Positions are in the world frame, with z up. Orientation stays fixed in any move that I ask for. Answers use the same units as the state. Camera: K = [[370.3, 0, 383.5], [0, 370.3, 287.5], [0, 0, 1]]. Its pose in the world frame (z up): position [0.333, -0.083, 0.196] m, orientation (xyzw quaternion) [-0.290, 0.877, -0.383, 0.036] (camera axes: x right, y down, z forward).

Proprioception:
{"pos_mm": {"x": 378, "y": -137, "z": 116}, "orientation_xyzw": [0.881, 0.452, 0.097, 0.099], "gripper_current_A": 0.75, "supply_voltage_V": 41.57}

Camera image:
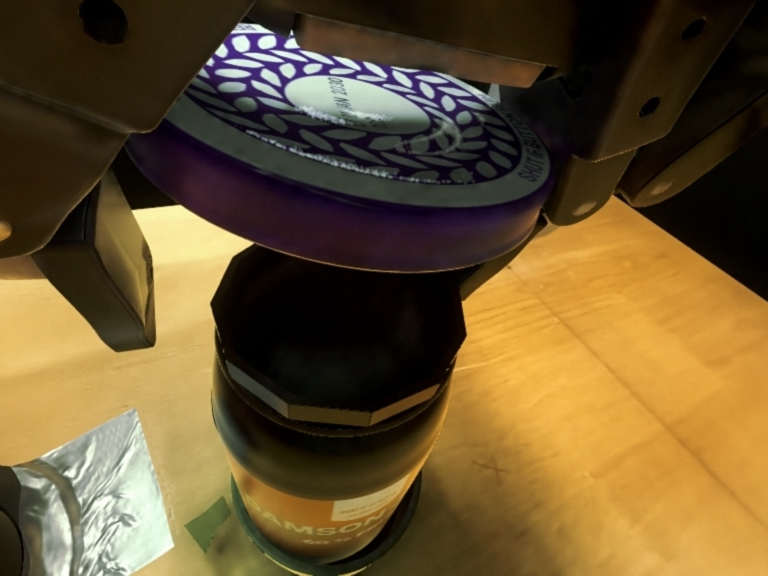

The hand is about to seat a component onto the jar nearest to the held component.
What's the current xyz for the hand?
{"x": 378, "y": -137, "z": 116}
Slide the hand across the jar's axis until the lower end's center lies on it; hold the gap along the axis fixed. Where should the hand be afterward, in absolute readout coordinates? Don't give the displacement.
{"x": 376, "y": -137, "z": 116}
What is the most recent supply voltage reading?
41.57 V
